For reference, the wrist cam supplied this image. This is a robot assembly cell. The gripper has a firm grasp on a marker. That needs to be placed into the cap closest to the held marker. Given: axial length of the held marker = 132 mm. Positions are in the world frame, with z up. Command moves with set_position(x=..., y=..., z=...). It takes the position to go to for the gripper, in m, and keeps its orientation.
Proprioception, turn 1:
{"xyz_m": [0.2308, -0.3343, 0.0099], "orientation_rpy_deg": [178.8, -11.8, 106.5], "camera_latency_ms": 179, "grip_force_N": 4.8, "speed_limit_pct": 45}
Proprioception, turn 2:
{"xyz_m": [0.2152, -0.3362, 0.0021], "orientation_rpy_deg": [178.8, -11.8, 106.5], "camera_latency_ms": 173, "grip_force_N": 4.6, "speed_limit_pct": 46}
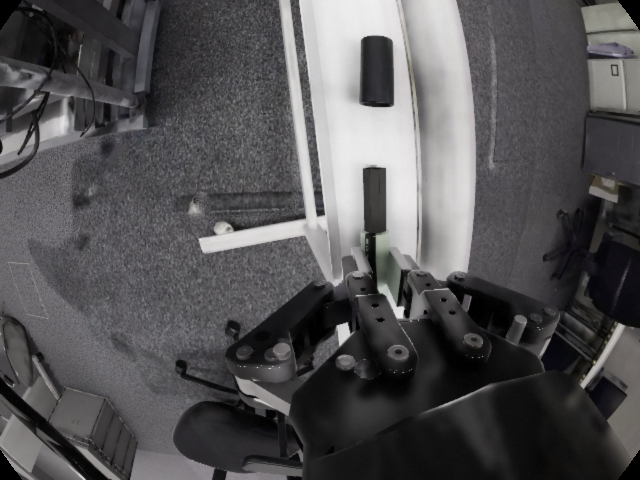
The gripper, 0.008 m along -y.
set_position(x=0.2152, y=-0.3442, z=0.0021)
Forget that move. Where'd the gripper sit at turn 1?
[0.2308, -0.3343, 0.0099]
